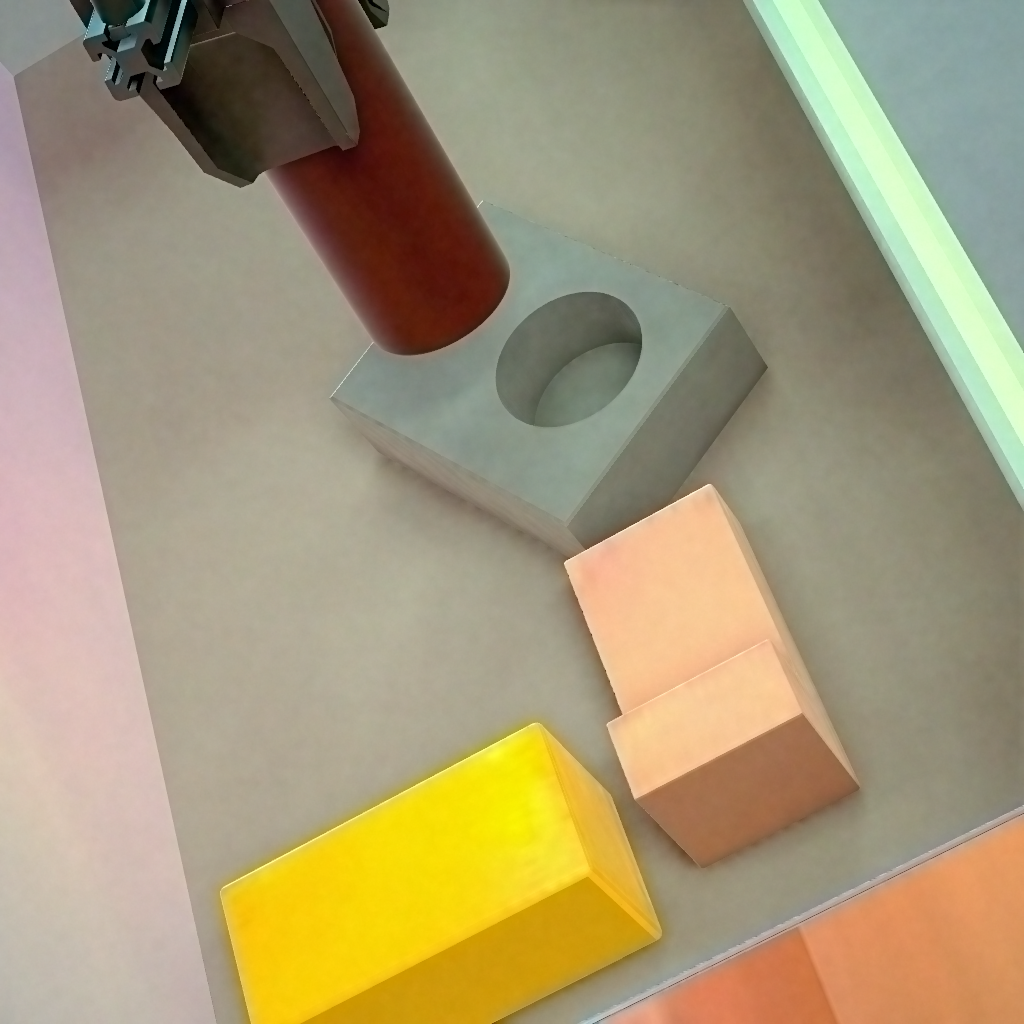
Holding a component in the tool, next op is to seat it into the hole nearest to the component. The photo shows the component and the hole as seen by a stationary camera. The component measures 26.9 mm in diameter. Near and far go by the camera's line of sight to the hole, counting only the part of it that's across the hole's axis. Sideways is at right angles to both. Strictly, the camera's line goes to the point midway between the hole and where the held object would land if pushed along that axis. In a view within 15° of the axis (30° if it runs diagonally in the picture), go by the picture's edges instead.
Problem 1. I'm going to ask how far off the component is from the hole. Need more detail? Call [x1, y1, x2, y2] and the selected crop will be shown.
[250, 120, 760, 630]
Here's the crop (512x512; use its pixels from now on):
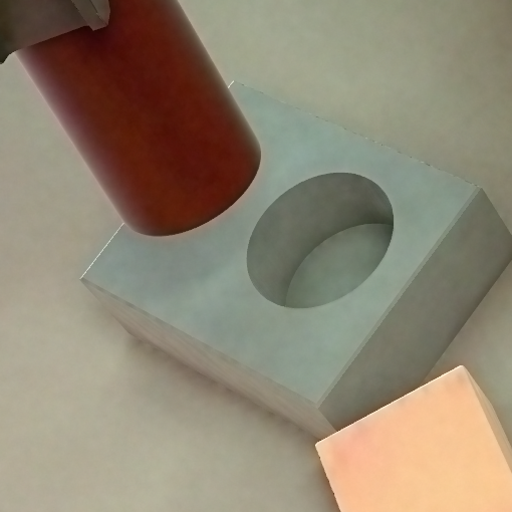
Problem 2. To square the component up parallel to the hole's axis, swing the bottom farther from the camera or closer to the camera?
farther
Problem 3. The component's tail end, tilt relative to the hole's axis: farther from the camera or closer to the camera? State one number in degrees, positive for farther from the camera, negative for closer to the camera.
11.4
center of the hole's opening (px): x=319, y=239
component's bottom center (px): x=191, y=182
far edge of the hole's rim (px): x=282, y=193
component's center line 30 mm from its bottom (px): x=110, y=49
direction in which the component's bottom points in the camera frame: [0.42, 0.66, 0.63]
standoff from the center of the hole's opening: 24.4 mm
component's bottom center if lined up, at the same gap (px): x=261, y=161
